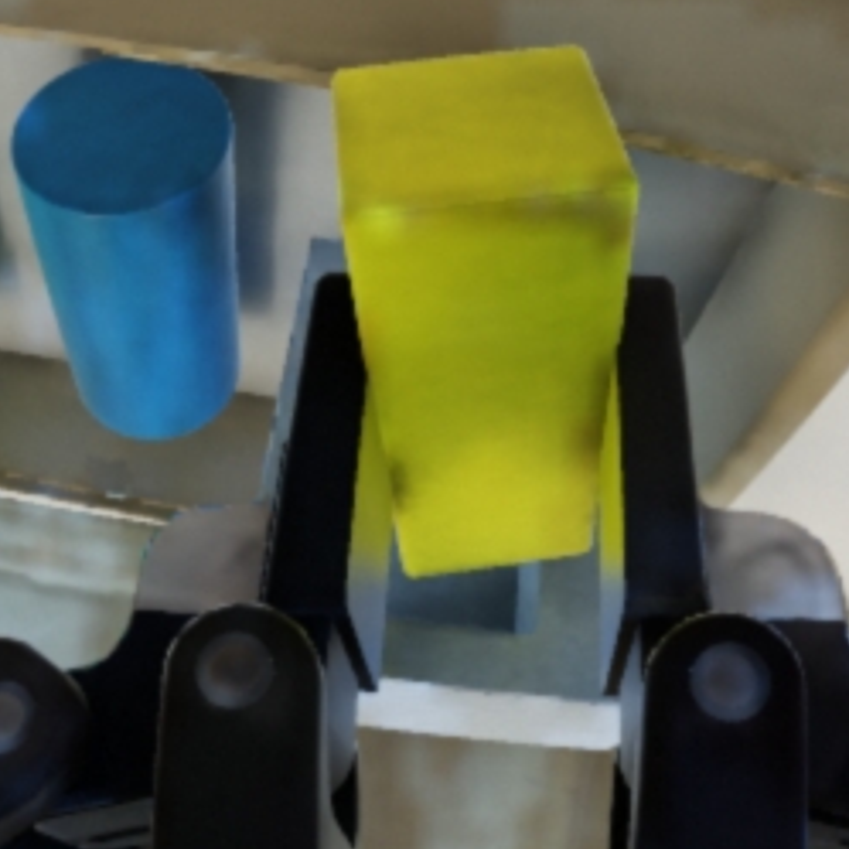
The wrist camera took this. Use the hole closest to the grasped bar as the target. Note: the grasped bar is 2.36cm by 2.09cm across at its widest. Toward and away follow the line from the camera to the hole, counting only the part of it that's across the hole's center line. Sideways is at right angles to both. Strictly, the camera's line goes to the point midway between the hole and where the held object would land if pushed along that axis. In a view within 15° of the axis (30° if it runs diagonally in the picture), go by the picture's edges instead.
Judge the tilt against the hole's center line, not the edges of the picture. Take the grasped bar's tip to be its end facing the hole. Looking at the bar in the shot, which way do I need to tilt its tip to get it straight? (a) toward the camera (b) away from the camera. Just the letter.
b
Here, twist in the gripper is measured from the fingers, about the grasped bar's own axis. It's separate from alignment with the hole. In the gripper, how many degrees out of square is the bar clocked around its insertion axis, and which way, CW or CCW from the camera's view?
11° CCW
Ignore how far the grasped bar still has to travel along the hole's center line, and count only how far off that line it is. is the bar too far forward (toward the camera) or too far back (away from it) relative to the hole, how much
too far back, 1.6 mm
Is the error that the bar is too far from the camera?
Yes
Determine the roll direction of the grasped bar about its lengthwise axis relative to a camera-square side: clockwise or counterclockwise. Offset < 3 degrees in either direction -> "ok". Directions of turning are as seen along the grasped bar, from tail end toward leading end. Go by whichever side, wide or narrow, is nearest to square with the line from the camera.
counterclockwise
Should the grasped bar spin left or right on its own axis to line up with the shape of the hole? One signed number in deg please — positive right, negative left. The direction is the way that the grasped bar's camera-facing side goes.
-12
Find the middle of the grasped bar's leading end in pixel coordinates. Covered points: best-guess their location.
(486, 498)
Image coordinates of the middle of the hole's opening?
(443, 538)
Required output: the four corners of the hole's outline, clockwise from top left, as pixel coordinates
(355, 444), (544, 472), (536, 636), (331, 610)
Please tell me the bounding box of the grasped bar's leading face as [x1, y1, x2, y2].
[388, 420, 593, 582]
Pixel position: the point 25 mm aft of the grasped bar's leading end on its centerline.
(482, 379)
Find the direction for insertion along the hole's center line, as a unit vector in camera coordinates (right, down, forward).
[-0.18, 0.54, 0.82]
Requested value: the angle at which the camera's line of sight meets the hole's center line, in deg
24
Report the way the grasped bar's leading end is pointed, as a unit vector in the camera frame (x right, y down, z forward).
[0.02, 0.64, 0.76]
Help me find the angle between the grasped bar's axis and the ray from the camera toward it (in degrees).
31
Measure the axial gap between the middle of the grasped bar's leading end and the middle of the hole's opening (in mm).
13.9
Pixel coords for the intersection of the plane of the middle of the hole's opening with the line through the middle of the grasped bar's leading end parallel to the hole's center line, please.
(468, 538)
